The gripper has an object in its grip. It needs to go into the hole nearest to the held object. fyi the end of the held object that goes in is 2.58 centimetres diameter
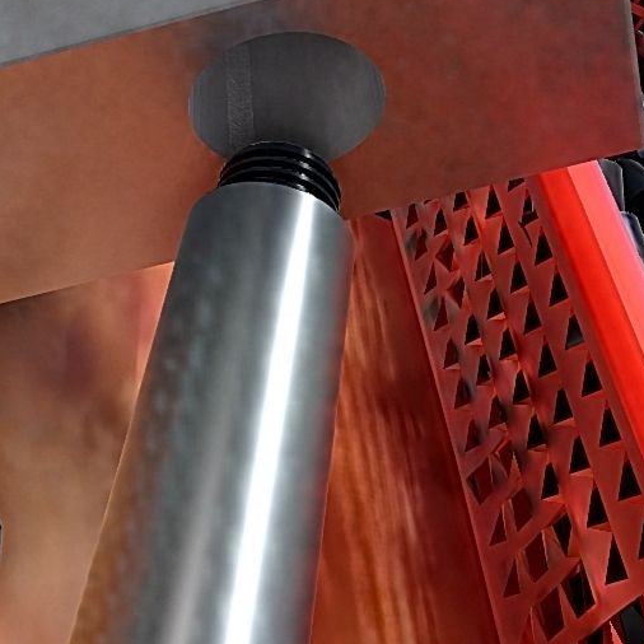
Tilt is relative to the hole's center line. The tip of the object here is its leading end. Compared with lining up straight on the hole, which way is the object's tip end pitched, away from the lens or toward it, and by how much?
Away from the lens, 2°
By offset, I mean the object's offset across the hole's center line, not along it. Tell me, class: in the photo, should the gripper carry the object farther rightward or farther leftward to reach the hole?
It should carry it farther rightward.
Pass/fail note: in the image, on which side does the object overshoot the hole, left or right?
Left
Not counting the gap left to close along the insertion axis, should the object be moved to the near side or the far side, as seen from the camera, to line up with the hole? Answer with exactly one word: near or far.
near
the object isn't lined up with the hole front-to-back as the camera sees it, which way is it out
back, away from the camera
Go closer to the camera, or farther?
Closer.
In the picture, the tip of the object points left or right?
right
